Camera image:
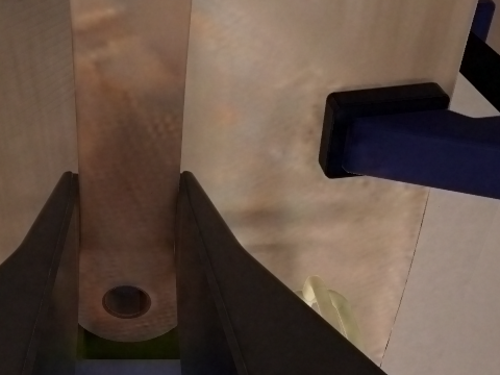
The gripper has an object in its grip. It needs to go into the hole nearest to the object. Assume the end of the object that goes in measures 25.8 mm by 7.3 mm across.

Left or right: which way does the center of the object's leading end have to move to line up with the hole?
Right
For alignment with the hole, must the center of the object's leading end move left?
No
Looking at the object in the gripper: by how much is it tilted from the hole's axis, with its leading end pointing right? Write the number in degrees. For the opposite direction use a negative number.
-1.3
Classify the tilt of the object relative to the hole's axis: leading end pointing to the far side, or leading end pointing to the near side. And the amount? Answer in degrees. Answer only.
Far side, 0.9 degrees
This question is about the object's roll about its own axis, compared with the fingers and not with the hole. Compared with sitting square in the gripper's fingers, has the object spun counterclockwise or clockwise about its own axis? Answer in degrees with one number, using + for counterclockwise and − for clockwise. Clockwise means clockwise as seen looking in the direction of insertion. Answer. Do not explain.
-1.5
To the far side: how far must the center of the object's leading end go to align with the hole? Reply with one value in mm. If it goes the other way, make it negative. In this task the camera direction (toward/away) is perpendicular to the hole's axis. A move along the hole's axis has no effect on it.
-2.6
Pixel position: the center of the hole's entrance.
(146, 342)
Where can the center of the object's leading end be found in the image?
(126, 330)
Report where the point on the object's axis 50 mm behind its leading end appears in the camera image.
(129, 142)
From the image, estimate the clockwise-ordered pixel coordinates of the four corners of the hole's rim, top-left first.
(84, 326), (208, 325), (212, 359), (82, 359)
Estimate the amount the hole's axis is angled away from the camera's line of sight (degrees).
39.6 degrees
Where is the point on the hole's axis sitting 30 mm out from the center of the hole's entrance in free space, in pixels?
(147, 239)
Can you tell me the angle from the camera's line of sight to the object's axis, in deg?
39.7 degrees
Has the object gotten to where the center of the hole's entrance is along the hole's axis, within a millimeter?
Yes
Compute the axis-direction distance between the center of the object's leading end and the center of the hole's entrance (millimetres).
0.9 mm
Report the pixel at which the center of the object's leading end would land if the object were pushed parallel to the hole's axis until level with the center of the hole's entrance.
(126, 332)
